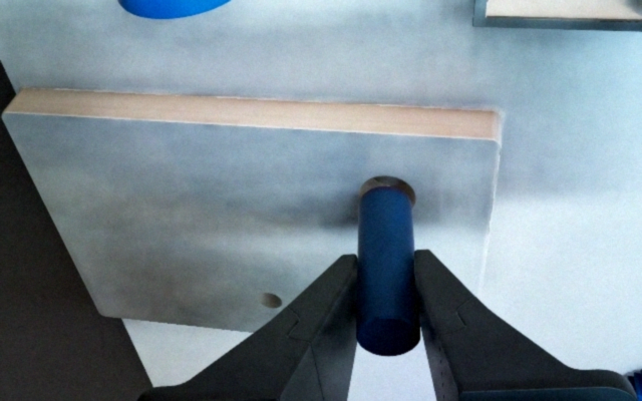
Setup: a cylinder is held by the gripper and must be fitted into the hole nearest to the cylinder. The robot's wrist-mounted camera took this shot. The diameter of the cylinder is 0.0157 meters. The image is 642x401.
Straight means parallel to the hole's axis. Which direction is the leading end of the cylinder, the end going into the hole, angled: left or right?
left
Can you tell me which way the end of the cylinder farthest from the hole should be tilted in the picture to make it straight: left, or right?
Left
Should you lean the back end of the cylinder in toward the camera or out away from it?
away
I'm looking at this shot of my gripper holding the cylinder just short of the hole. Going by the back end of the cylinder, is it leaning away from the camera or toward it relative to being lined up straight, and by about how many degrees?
Toward the camera, 5°
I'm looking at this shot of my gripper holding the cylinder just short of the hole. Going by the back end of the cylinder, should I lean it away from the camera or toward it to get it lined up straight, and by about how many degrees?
Away from the camera, 5°
